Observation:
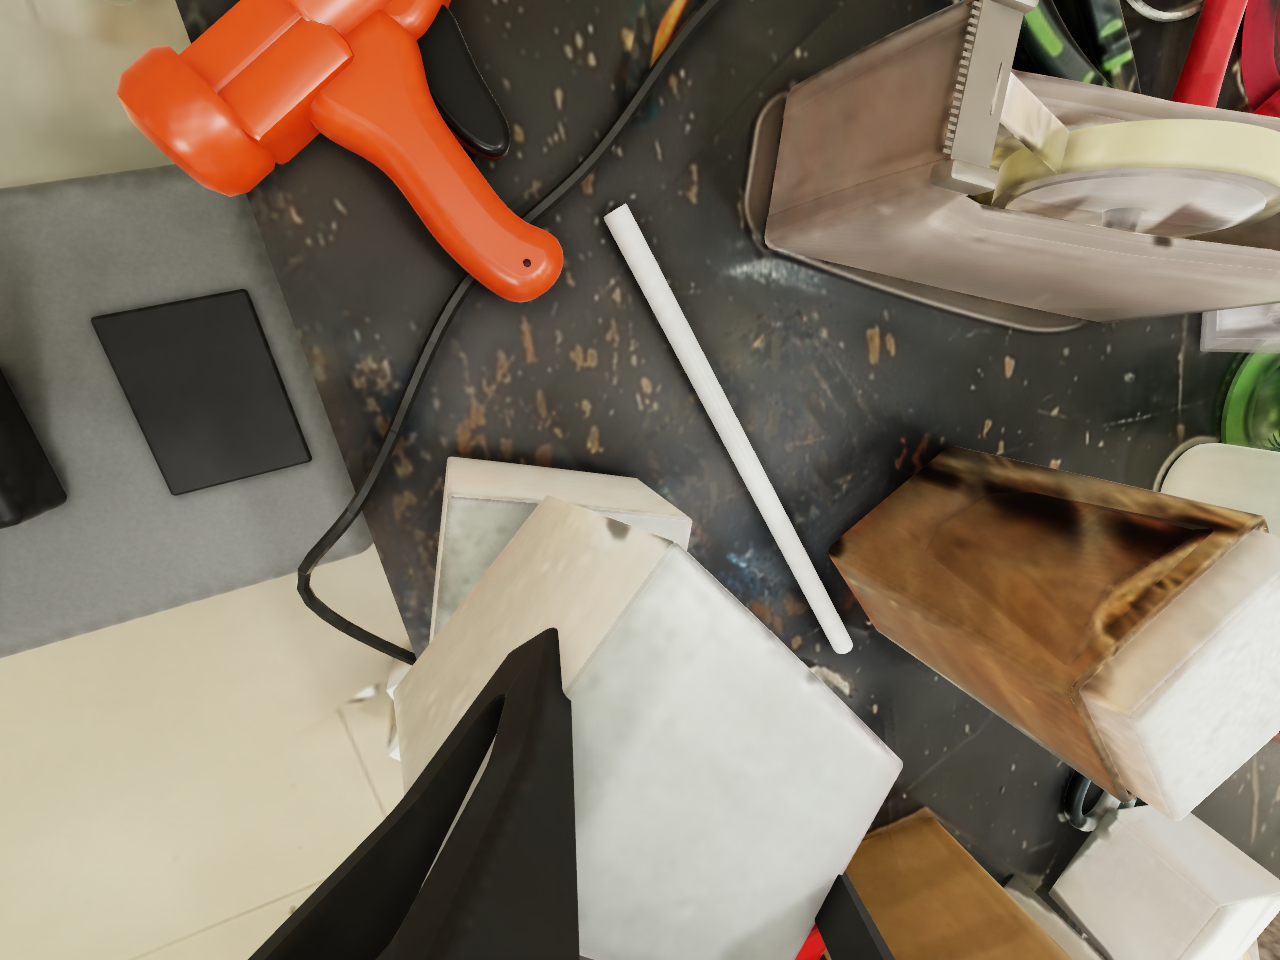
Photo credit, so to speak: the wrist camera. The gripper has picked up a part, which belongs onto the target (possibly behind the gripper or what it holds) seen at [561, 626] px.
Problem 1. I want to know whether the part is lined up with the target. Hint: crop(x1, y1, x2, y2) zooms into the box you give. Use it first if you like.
crop(260, 210, 1010, 960)
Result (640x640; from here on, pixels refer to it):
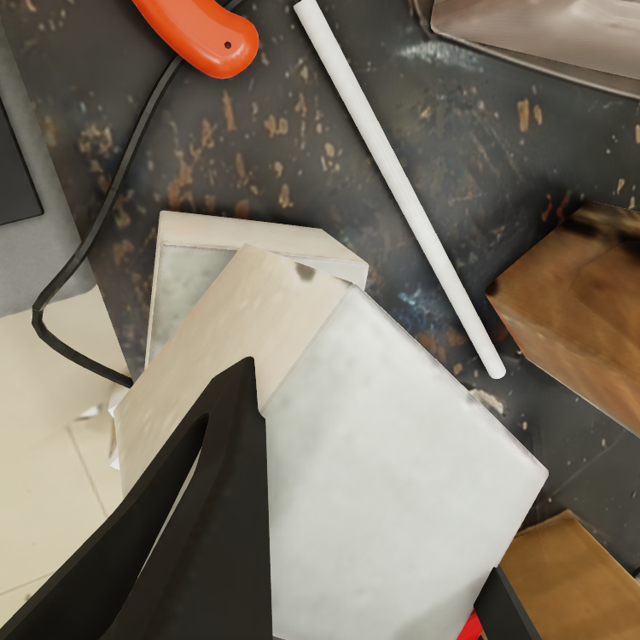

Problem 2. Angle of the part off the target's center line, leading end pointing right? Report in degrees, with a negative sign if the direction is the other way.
-10

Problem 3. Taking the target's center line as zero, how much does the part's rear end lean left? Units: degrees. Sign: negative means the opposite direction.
-10

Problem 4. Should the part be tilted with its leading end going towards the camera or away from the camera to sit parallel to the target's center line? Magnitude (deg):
5° towards

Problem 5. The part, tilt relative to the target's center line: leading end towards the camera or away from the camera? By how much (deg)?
5° away

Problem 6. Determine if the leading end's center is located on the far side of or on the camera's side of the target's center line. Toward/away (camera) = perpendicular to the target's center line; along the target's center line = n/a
Far side

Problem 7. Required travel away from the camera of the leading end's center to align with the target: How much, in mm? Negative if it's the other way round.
-3.5
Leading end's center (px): (268, 383)
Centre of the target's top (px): (257, 355)
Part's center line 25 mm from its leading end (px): (294, 410)
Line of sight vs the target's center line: 28°
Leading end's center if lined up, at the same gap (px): (264, 375)
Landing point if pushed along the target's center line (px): (261, 362)
